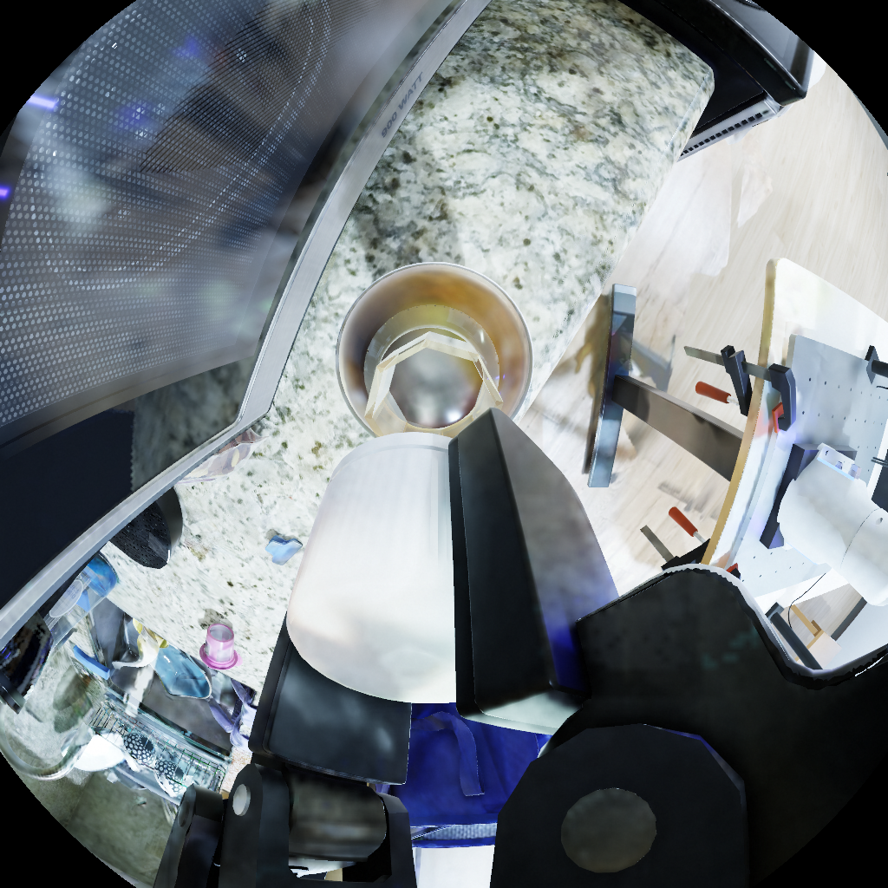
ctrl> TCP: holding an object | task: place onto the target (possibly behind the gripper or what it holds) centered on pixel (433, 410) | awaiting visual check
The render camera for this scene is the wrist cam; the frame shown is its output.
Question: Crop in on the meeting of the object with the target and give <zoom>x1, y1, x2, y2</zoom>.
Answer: <zoom>130, 270, 640, 780</zoom>
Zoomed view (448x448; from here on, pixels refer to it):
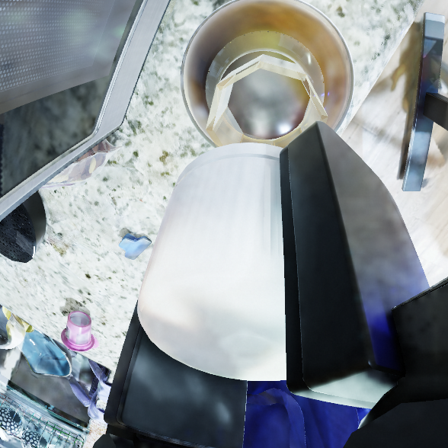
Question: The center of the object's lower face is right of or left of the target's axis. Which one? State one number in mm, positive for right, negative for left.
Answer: -0.5
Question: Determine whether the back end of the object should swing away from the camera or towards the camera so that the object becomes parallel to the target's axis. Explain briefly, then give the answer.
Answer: If it were straight, the object would be seen about 32° from end-on
It's seen about 41° from end-on
Its back end leans 41 - 32 = 9° away from the camera, so its leading end points towards the camera
=> towards
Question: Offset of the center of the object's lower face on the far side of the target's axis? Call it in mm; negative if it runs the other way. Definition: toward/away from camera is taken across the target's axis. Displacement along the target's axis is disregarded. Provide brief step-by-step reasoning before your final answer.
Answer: Leading end at (254, 217), target at (266, 123)
Gap along the axis ≈ 14.0 mm
Pushed straight on, it lands at (258, 183)
Its miss has a component of 60.8 px away from the camera
Scale that way ≈ 4.44 px/mm
Offset = 60.8 / 4.44 = 13.7 mm
=> 13.7
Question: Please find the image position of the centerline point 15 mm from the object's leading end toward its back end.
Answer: (247, 283)
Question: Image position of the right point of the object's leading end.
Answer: (337, 224)
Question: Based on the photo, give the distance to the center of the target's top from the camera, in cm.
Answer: 6.7 cm
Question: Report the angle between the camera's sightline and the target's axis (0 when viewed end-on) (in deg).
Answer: 16
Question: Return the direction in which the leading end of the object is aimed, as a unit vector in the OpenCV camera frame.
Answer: [0.02, -0.49, 0.87]
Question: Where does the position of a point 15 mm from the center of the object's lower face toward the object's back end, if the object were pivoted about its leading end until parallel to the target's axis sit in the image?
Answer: (248, 272)
